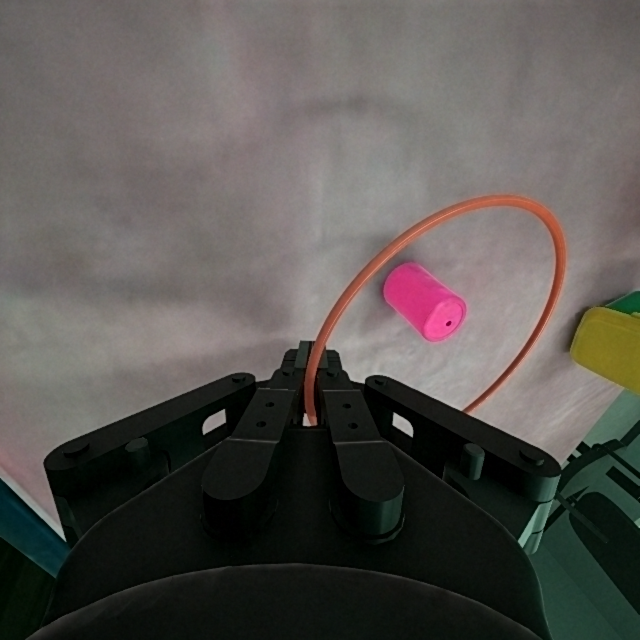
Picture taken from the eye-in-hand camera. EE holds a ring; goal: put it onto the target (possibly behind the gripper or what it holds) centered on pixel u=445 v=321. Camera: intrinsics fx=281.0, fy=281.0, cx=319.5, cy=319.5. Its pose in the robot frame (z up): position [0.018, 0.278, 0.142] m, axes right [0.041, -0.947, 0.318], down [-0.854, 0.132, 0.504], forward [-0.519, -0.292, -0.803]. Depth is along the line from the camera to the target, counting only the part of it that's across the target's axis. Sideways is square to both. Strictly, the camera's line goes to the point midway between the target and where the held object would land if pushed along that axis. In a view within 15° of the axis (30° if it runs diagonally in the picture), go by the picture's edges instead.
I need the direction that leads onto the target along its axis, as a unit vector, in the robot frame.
[0.00, 0.00, -1.00]
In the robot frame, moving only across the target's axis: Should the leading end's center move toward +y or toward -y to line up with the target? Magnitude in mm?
-y, 10.3 mm
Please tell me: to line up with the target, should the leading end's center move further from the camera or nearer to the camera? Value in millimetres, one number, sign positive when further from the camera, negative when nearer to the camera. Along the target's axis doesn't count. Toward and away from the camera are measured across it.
2.8
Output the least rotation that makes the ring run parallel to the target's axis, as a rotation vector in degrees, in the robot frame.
[-3, 1, 0]
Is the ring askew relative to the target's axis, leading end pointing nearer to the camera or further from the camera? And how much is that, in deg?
nearer, 3°
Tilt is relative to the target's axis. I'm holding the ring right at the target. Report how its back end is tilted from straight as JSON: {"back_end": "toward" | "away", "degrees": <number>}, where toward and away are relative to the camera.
{"back_end": "away", "degrees": 3}
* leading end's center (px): (441, 351)
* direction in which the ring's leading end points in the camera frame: [-0.37, -0.51, 0.78]
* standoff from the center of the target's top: 12.9 mm
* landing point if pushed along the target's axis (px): (425, 337)
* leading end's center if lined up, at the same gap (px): (463, 334)
